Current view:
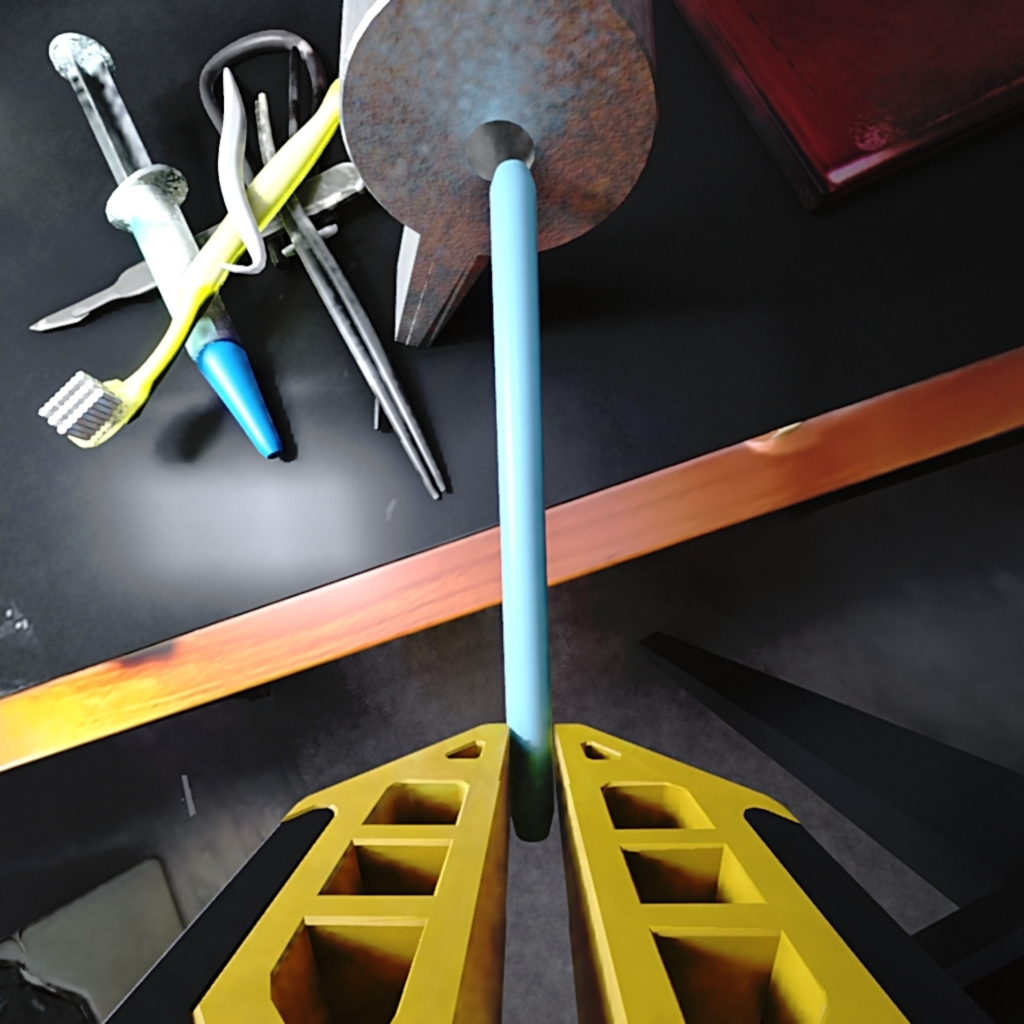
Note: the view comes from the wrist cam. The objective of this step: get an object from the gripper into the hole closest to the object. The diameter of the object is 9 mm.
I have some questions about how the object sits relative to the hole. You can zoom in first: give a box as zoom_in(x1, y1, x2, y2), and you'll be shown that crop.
zoom_in(360, 40, 650, 330)
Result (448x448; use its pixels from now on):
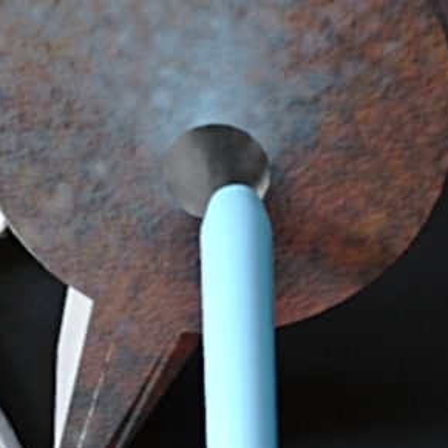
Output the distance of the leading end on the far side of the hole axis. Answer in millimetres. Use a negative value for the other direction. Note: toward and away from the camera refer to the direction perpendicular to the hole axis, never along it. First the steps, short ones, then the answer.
Leading end at [235, 207], hole at [216, 174]
Gap along the axis ≈ 1.6 mm
Pushed straight in, it lands at [235, 196]
Its miss has a component of 21.7 px away from the camera
Scale that way ≈ 6.93 px/mm
Offset = 21.7 / 6.93 = 3.1 mm
Answer: 3.1
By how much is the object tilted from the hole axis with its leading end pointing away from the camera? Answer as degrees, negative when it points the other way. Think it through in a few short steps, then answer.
If it were straight, the object would be seen about 45° from end-on
It's seen about 49° from end-on
Its rear end leans 49 - 45 = 4° away from the camera, so its leading end points toward the camera
Answer: -4
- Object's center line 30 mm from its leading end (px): [242, 428]
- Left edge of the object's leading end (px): [205, 208]
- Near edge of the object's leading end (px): [236, 182]
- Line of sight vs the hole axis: 44°
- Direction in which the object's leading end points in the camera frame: [-0.03, -0.99, 0.10]
